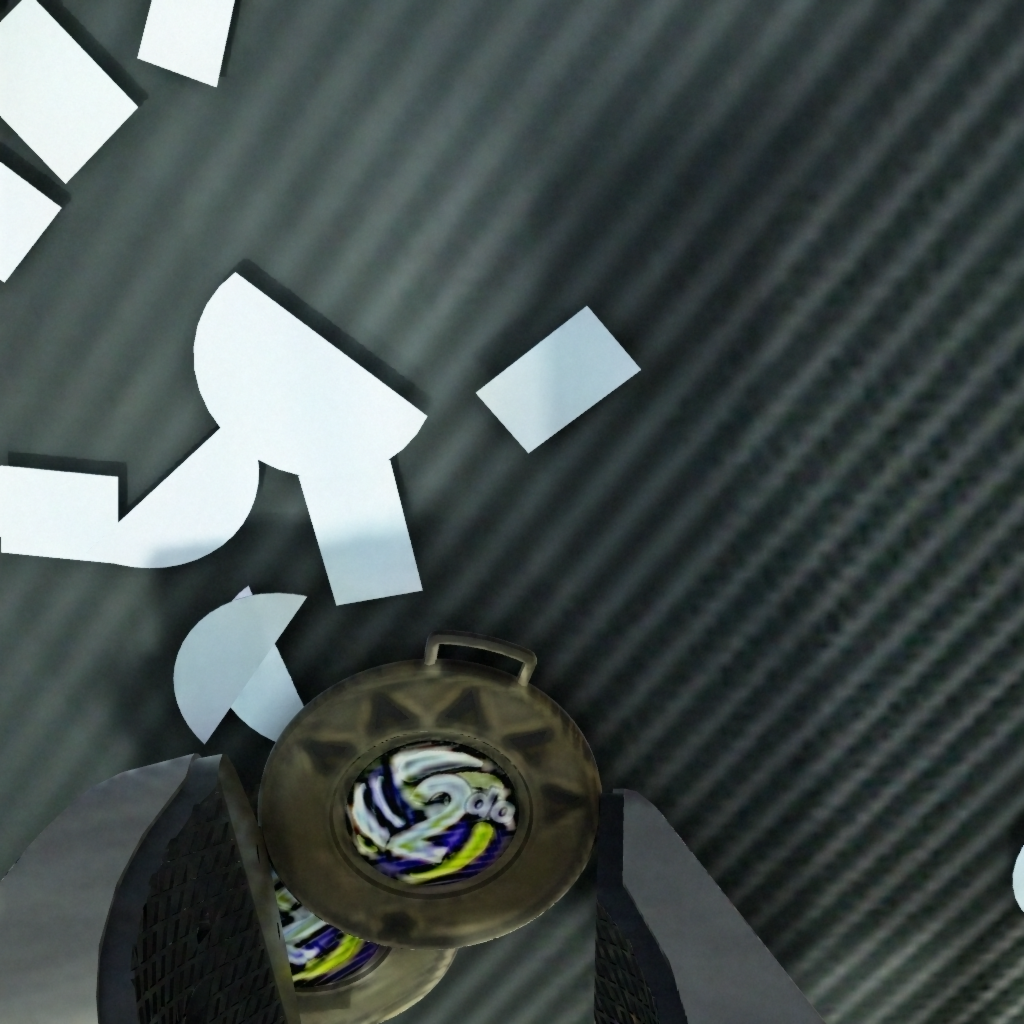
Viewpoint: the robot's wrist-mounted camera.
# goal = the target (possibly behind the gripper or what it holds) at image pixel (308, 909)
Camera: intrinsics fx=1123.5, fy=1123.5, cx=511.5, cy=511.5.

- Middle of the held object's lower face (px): (436, 793)
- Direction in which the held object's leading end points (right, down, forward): [-0.06, -0.37, 0.93]
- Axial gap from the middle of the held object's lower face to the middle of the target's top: 1.1 mm
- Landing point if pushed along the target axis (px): (436, 787)
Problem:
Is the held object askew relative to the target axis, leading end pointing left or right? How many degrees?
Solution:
1° left
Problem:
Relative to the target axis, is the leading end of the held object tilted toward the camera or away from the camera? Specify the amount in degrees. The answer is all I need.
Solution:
1° away
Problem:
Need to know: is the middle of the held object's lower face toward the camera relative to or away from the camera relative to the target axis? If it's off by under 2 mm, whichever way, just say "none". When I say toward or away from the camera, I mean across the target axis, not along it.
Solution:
Toward
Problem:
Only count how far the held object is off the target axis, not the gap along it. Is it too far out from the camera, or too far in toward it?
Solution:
Too far in toward the camera, 18.7 mm.
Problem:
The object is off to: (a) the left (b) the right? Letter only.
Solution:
b
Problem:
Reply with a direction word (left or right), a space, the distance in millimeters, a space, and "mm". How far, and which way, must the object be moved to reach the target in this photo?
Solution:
left 12.9 mm
